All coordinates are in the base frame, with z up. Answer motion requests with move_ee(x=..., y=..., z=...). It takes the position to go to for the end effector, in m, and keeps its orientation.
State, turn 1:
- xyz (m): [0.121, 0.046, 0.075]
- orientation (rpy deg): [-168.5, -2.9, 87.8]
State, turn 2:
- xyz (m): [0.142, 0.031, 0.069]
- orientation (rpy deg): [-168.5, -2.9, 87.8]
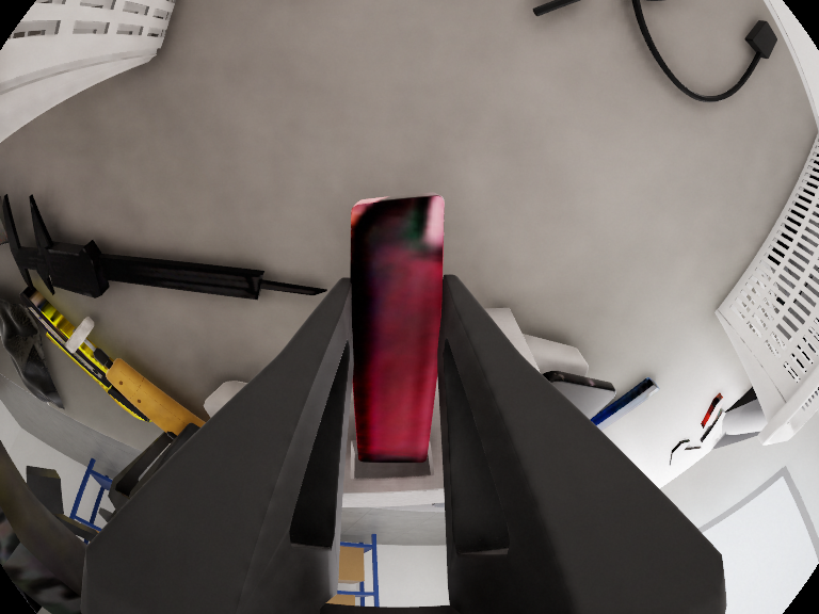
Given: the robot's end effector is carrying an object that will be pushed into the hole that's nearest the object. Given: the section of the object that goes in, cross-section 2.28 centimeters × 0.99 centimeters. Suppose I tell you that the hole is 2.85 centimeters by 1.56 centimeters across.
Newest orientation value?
[-168.5, -2.9, 87.8]
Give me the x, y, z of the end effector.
[0.142, 0.031, 0.069]
